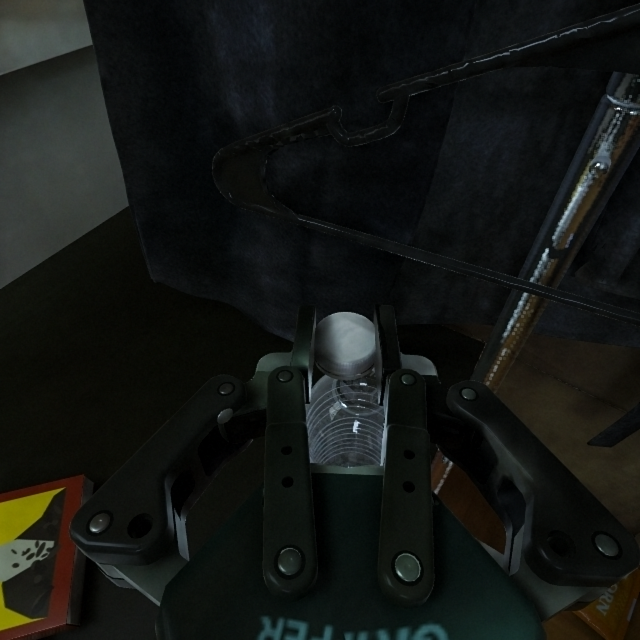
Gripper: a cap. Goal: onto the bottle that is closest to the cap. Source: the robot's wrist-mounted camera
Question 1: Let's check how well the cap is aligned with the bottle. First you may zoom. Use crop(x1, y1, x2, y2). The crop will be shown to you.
crop(260, 300, 400, 440)
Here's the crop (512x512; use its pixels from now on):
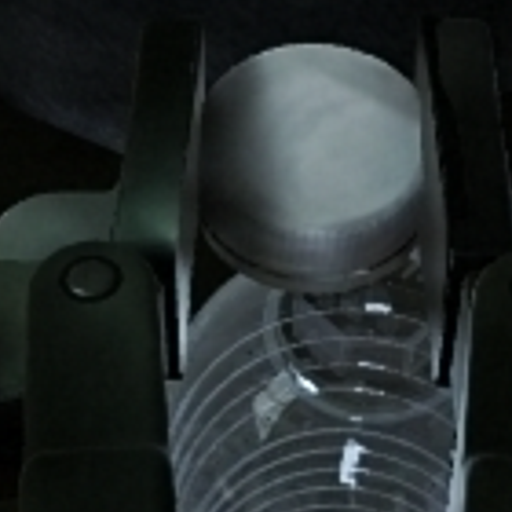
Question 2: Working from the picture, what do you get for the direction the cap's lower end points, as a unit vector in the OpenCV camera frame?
[0.03, 0.64, 0.76]
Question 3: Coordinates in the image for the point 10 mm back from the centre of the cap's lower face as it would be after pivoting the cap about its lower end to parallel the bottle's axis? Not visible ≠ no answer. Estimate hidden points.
(313, 140)
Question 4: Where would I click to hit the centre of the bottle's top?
(375, 274)
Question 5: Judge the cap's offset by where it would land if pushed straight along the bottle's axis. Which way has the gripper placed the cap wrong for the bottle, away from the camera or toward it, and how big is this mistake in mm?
Toward the camera, 3.4 mm.
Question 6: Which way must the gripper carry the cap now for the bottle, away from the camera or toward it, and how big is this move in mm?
Away from the camera, 3.4 mm.
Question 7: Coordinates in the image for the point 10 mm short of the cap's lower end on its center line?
(313, 141)
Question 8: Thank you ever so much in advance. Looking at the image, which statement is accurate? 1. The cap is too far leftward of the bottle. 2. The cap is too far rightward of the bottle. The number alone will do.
1
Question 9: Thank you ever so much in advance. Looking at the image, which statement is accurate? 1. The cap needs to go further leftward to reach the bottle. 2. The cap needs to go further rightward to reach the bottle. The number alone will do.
2
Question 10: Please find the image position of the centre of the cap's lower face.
(312, 192)
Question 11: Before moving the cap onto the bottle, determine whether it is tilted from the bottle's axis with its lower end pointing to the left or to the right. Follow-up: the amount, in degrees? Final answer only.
0°
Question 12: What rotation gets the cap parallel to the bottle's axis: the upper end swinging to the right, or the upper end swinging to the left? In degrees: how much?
0°
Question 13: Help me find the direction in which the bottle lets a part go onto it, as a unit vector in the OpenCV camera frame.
[0.03, 0.65, 0.76]
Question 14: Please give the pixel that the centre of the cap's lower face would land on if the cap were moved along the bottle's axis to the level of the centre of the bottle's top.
(309, 291)
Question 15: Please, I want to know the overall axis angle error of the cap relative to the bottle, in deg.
0
